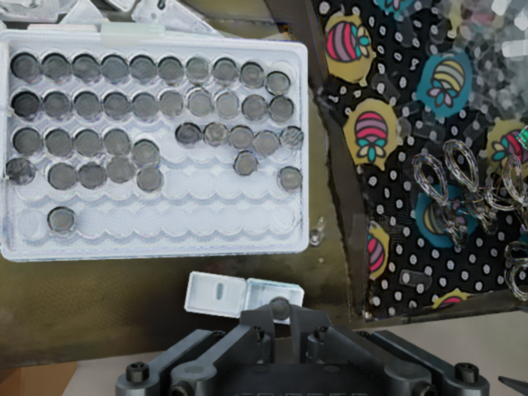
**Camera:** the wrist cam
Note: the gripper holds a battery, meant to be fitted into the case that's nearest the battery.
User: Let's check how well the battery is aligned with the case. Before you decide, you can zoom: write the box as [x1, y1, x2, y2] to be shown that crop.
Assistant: [220, 250, 350, 380]
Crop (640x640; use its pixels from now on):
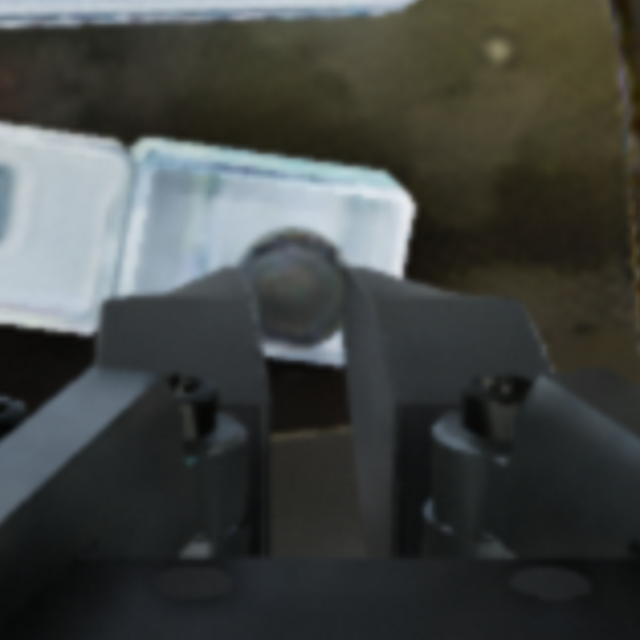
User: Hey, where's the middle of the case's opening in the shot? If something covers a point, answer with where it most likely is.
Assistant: [265, 262]
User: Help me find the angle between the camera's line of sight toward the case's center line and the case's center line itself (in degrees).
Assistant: 17°
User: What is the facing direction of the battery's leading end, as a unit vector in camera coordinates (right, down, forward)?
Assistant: [-0.02, -0.09, 1.00]
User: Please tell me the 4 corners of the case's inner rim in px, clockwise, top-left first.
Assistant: [153, 165], [402, 201], [375, 357], [125, 324]
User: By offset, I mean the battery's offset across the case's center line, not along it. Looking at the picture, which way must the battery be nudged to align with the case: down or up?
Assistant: Up
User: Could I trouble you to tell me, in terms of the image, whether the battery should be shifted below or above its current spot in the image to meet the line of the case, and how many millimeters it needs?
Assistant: Above, 1 mm
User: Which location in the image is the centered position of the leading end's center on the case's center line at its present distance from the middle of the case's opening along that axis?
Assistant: [270, 269]
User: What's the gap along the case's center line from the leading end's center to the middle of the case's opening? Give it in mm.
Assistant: 3 mm
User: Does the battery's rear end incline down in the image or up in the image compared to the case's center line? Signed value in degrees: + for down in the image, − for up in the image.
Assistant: 4
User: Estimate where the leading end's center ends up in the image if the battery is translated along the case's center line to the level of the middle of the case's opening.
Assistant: [286, 275]
